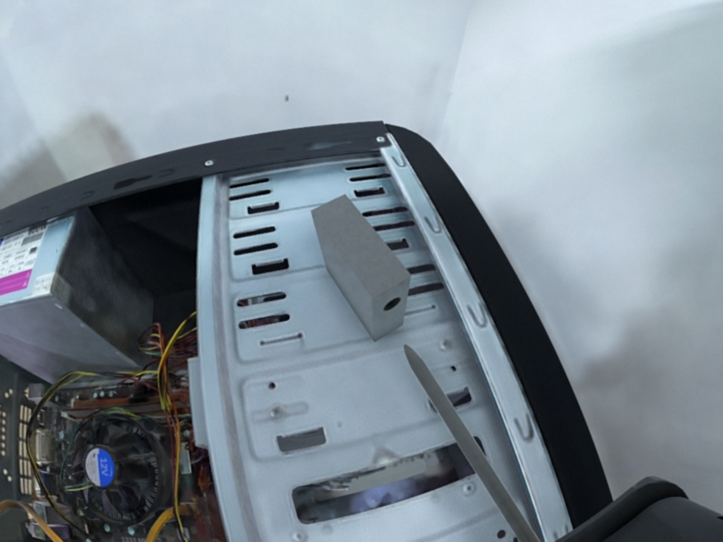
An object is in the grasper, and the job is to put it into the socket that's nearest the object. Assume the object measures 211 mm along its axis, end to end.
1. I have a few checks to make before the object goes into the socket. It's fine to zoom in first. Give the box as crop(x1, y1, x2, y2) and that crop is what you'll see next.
crop(310, 240, 470, 400)
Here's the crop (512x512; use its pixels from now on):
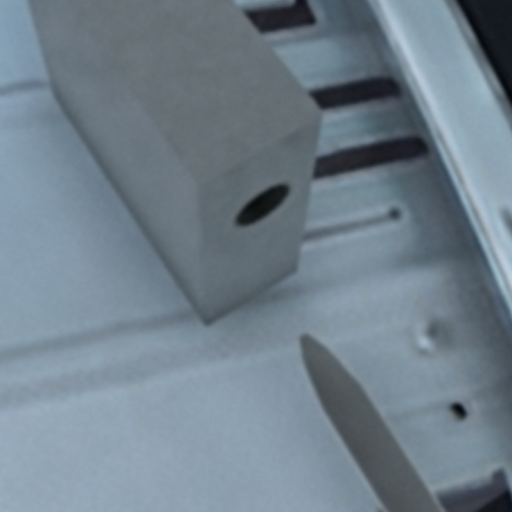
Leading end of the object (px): (303, 336)
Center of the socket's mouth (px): (262, 205)
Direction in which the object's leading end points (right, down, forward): [-0.43, -0.67, 0.61]
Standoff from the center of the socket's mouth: 14.4 mm
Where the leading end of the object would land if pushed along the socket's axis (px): (234, 239)
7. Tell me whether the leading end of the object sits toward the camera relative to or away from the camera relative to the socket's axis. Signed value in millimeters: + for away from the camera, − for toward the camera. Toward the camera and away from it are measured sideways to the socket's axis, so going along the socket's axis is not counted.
4.0
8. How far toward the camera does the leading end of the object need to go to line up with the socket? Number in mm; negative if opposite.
4.0
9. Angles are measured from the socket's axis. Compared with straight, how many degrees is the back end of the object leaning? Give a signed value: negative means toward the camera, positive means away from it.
-10.3°
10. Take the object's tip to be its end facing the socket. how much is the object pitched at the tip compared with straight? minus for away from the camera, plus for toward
-10.3°
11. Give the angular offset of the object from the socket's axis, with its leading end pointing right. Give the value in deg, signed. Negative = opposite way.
2.6
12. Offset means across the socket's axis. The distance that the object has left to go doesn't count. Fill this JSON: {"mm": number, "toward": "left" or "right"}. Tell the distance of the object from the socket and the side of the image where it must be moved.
{"mm": 4.9, "toward": "right"}
